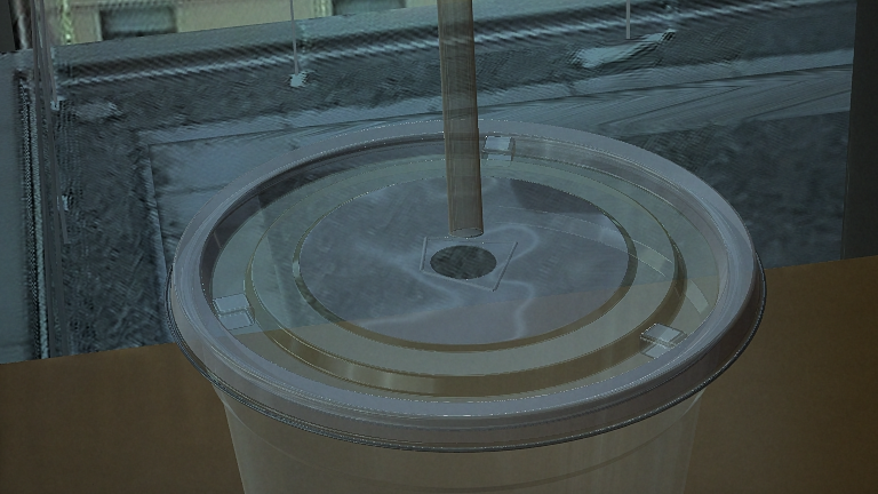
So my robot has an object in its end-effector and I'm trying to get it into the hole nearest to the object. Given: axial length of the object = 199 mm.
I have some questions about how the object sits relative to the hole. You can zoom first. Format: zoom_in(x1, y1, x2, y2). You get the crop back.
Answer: zoom_in(260, 30, 580, 350)
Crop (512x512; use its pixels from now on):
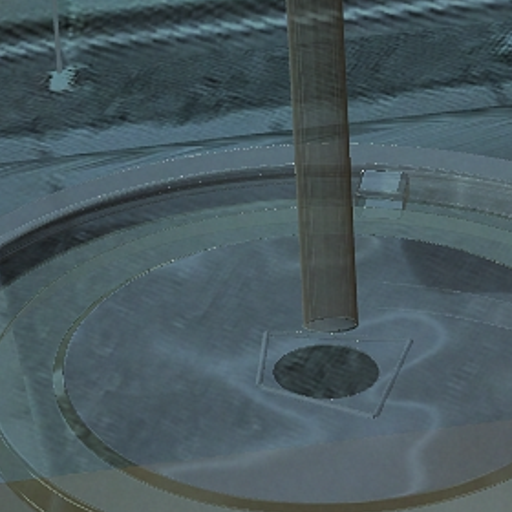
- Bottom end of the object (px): [330, 325]
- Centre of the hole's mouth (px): [340, 367]
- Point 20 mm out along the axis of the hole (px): [334, 200]
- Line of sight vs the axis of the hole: 60°
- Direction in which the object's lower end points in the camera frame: [0.05, 0.96, 0.28]
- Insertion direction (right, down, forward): [0.04, 0.86, 0.50]
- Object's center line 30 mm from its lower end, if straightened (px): [321, 71]
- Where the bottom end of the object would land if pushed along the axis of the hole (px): [331, 348]

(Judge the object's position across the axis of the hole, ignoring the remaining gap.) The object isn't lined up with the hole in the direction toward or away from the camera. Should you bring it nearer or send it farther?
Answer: Nearer

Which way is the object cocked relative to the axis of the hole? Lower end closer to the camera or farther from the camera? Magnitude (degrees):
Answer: Closer, 14°

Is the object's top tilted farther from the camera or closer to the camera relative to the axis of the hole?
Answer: Farther
